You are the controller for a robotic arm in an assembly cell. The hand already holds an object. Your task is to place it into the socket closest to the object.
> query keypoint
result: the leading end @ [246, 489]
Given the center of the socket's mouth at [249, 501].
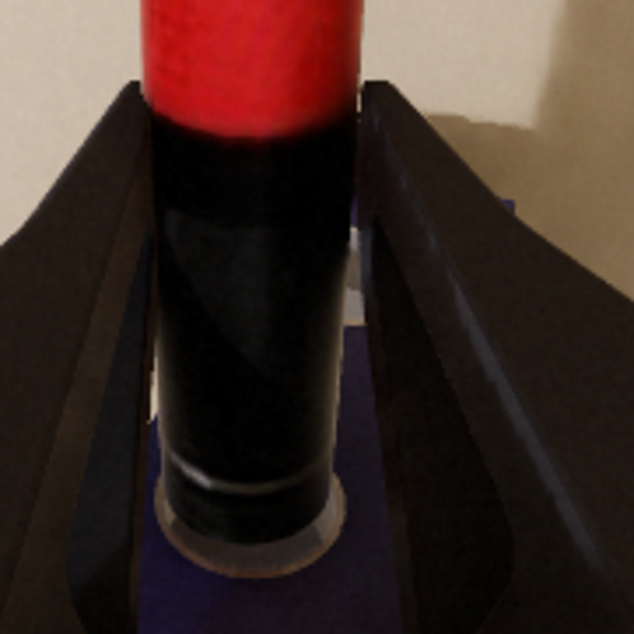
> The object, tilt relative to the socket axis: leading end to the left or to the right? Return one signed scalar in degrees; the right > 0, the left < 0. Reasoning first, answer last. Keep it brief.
Leading end at [246, 489]
50 mm back along its center line: [248, 201]
If it were straight, that would be at [275, 225]
The difference has a component of 30.0 px to the left
At about 9.3 px/mm, that's 30.0 / 9.3 = 3.2 mm
Its back end leans asin(3.2 / 50) = 4° that way, so its leading end points to the right
=> 4

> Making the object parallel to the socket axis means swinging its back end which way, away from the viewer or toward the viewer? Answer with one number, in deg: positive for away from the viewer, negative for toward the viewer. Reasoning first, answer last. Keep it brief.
Leading end at [246, 489]
50 mm back along its center line: [248, 201]
If it were straight, that would be at [275, 225]
The difference has a component of 22.7 px away from the viewer
At about 5.78 px/mm, that's 22.7 / 5.78 = 3.9 mm
Its back end leans asin(3.9 / 50) = 4° that way, so its leading end points toward the viewer
=> -4
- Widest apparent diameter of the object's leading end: 162 px
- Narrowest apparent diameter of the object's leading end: 116 px
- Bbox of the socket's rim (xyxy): [162, 436, 336, 571]
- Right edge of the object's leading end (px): [328, 494]
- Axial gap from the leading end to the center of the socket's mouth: 2.8 mm
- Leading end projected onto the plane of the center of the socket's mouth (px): [245, 500]
